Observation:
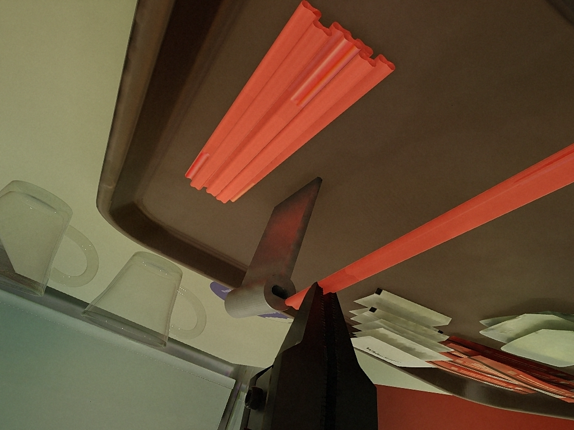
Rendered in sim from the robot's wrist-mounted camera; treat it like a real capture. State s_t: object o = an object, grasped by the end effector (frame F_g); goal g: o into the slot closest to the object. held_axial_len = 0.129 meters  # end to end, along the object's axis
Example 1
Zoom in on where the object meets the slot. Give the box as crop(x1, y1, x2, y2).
crop(230, 250, 330, 350)
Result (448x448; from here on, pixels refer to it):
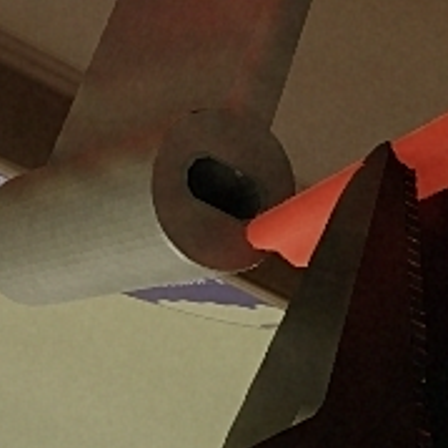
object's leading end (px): [279, 242]
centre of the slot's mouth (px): [224, 188]
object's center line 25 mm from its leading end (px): [422, 170]
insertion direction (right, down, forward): [-0.46, 0.28, 0.84]
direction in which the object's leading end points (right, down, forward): [-0.42, 0.40, 0.82]
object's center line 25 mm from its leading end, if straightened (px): [436, 211]
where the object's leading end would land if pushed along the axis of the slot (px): [269, 244]
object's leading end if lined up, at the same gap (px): [235, 185]

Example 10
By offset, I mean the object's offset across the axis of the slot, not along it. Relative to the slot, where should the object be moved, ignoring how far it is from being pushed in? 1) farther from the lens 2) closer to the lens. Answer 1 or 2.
2

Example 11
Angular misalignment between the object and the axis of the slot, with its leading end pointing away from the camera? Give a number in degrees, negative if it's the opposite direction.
0

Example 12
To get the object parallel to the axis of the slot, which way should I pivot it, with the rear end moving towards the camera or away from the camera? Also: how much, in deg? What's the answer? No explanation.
0°
